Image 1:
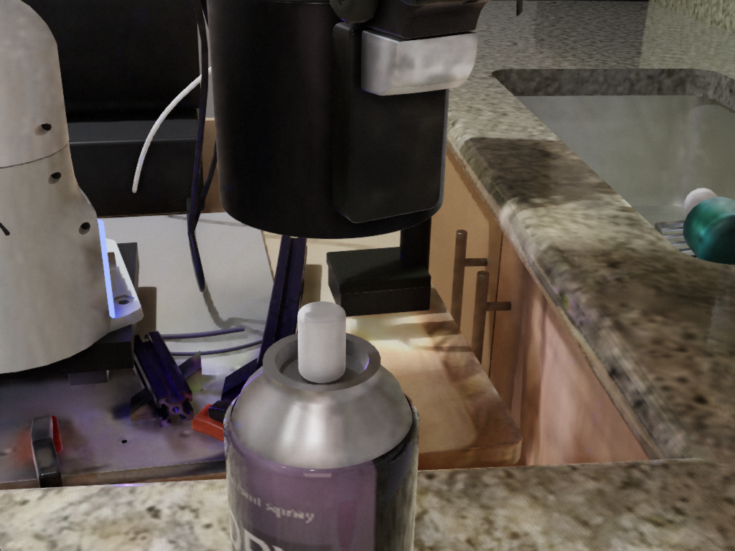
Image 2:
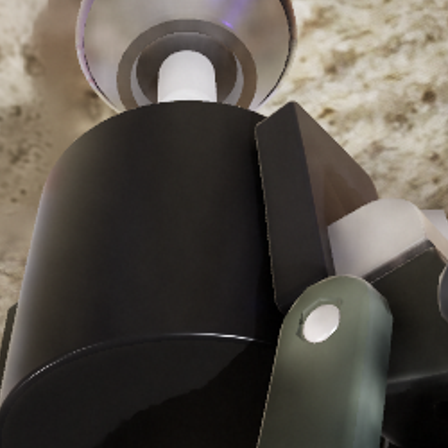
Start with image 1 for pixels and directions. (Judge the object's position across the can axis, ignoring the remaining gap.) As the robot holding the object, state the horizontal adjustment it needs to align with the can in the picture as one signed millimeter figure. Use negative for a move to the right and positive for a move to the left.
+2.5 mm
